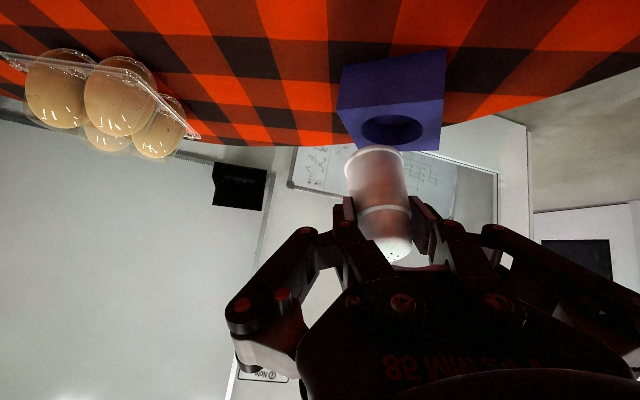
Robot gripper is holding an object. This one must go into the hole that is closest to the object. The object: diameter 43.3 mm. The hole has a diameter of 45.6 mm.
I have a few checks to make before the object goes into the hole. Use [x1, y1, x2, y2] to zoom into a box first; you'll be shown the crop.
[250, 70, 500, 320]
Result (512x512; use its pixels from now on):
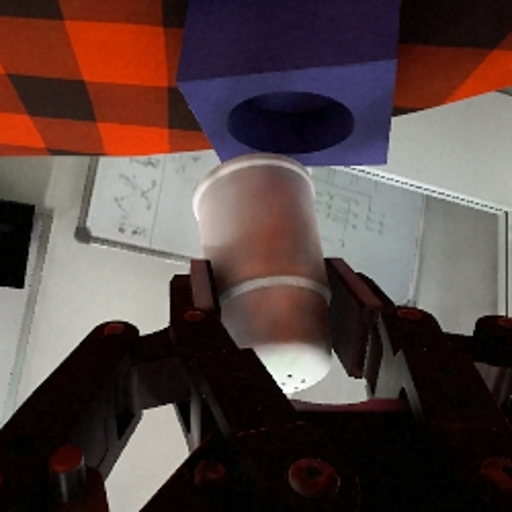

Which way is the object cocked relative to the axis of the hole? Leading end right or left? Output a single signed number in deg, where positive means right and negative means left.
-12

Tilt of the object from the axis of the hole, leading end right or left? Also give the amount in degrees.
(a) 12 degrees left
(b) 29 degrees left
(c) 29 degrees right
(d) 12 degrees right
a

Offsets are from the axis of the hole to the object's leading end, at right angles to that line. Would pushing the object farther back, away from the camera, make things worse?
Yes

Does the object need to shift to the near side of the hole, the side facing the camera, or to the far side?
near

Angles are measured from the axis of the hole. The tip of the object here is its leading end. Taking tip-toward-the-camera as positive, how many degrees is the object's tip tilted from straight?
-21 degrees

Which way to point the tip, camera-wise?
Toward the camera.

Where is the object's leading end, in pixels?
(251, 196)

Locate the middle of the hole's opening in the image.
(288, 126)

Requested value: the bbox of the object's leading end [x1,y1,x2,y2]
[193, 151, 312, 233]

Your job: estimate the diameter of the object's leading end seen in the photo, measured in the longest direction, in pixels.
122

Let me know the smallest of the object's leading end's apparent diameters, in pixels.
79

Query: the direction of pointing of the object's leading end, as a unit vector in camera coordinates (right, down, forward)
[0.00, -0.82, 0.58]

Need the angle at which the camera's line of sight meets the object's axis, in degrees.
48

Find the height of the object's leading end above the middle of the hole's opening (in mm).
26.8

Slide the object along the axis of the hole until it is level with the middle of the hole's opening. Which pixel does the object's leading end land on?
(259, 130)

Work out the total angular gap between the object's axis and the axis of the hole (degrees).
25
